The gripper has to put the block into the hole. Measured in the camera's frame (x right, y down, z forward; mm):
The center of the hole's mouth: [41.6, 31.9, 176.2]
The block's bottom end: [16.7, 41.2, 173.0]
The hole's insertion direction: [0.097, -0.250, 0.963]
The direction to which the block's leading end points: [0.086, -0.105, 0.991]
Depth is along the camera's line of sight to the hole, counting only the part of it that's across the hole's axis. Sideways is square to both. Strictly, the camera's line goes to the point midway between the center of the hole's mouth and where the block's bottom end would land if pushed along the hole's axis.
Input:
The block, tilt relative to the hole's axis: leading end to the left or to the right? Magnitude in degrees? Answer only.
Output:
Left, 2 degrees
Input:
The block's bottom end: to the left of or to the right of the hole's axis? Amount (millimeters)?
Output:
Left, 25 mm
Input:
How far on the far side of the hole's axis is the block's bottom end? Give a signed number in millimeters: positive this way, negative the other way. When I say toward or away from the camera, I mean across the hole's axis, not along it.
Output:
4
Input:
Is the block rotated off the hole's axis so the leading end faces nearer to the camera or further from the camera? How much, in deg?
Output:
Further, 8 degrees
